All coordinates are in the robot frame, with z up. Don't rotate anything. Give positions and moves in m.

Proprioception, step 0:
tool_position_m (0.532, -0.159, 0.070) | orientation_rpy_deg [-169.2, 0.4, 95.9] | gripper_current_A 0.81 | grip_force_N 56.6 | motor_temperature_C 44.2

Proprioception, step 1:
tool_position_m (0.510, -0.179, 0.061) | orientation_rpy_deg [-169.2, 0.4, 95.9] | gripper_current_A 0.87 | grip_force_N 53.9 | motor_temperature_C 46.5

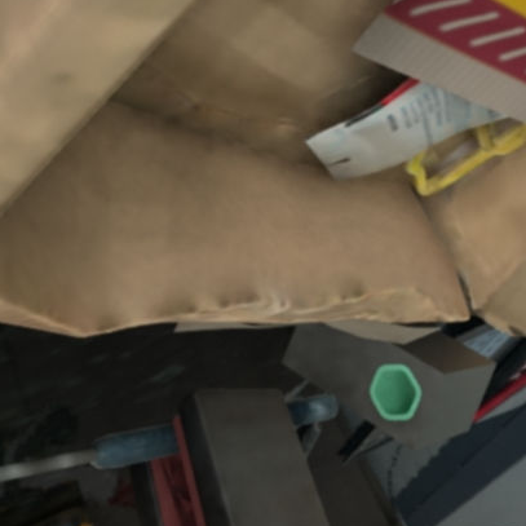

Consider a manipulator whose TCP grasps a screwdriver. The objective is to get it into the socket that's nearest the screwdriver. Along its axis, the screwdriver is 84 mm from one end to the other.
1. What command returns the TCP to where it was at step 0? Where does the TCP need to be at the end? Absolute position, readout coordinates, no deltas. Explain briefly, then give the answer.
Now at (0.510, -0.179, 0.061)
Move by (0.022, 0.020, 0.009)
x: 0.510 + 0.022 = 0.532
y: -0.179 + 0.020 = -0.159
z: 0.061 + 0.009 = 0.070
Answer: (0.532, -0.159, 0.070)
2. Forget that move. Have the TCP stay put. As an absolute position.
(0.510, -0.179, 0.061)
